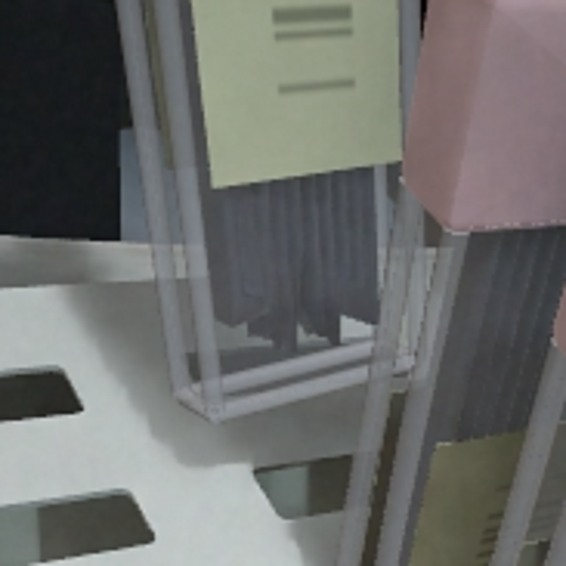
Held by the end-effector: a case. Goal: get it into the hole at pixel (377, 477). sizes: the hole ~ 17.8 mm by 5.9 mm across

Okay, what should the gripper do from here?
Swing the case's upper end 11° right and 13° towards the camera, pivoting on its lower end. Turn it 11° clockwise, as seen from its upper end. Shift the case 5.9 mm right and 0.9 mm towards the camera. Then push it straight in.
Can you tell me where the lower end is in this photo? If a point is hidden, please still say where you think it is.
(305, 384)
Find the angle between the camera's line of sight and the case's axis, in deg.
69°
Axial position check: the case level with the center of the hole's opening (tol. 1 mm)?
No
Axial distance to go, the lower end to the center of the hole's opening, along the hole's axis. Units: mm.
6.1 mm
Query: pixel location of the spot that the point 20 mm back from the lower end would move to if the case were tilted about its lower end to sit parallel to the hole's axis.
(340, 98)
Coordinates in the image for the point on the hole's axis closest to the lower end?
(389, 409)
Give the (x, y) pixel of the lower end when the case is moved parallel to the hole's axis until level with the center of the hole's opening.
(297, 454)
